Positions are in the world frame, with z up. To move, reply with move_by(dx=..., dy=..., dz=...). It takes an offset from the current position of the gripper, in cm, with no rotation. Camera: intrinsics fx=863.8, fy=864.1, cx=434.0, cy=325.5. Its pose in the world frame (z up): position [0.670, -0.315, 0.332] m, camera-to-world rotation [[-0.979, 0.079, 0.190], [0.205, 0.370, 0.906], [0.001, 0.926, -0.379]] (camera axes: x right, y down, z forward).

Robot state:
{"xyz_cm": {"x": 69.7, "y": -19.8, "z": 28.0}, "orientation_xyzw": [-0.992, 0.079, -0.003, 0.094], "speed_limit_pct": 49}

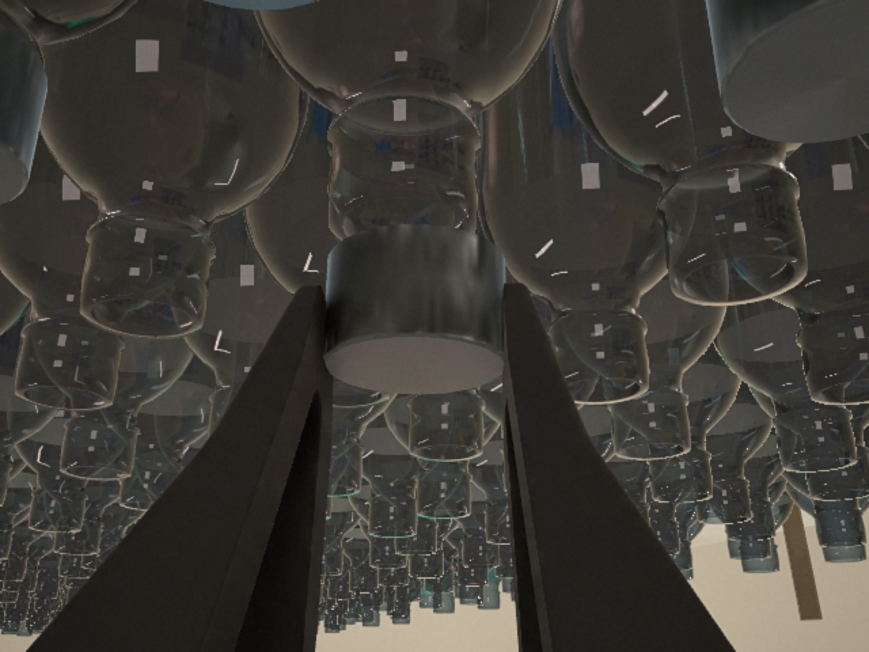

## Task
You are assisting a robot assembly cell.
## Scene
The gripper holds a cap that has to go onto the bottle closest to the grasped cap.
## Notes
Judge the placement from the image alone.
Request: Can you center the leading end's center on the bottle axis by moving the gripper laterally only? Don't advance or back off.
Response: move_by(dx=0.3, dy=0.4, dz=0.0)
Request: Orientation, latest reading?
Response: [-0.992, 0.079, -0.003, 0.094]
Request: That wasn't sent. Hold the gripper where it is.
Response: move_by(dx=0.0, dy=0.0, dz=0.0)
